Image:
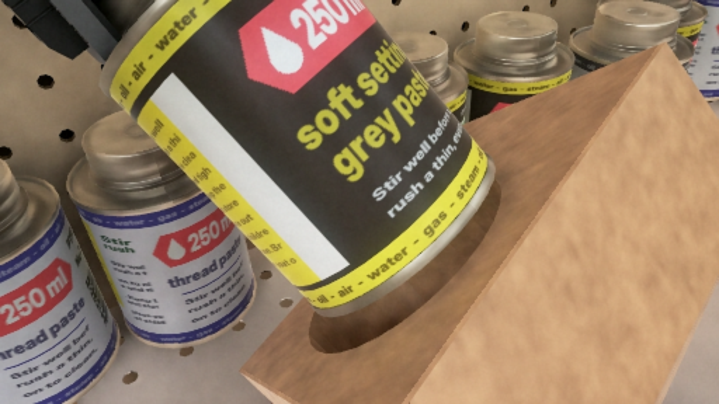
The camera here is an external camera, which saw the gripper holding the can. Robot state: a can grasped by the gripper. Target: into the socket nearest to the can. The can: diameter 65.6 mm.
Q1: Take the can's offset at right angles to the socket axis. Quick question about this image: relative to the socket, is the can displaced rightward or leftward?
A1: It's displaced rightward.
